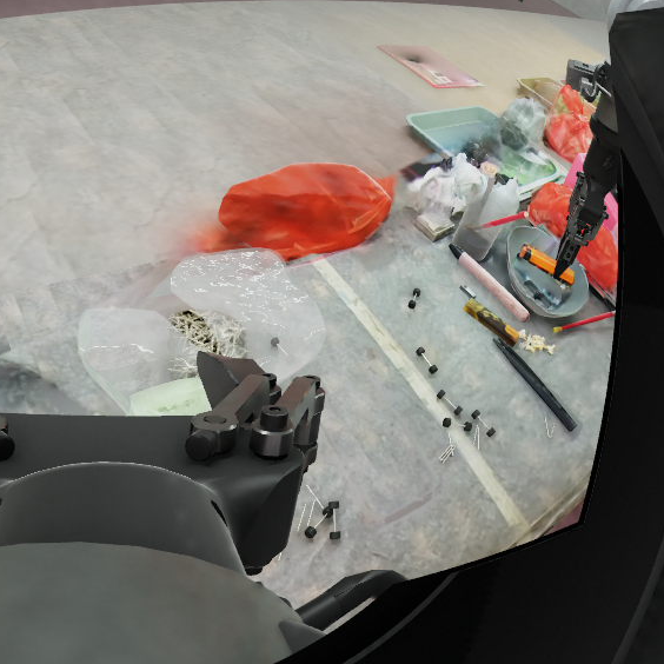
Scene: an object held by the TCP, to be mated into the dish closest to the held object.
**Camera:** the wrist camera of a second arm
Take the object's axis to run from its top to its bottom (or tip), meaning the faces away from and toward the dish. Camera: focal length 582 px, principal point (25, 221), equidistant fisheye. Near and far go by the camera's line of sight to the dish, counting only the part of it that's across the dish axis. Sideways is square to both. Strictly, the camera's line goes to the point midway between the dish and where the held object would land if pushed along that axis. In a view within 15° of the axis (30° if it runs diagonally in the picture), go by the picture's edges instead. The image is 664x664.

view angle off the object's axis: 61°
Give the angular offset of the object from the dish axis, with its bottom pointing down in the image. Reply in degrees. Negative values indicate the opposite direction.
0
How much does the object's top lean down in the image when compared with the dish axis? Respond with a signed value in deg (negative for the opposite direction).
0
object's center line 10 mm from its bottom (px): (549, 261)
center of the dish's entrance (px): (546, 268)
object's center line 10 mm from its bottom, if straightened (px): (549, 261)
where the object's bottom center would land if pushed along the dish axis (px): (545, 267)
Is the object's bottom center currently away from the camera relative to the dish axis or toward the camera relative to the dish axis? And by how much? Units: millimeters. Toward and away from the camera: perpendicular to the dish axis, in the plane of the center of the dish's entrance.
Unclear from this view: somewhere between 4.0 mm toward and 9.0 mm away. A closer look or another angle would help.
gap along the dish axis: 0.2 mm
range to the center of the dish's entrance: 80.7 cm
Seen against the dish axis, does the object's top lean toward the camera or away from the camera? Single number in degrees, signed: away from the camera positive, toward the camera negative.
0
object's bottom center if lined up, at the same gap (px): (546, 267)
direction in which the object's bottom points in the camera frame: [0.04, 0.77, 0.64]
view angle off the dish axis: 62°
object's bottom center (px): (546, 267)
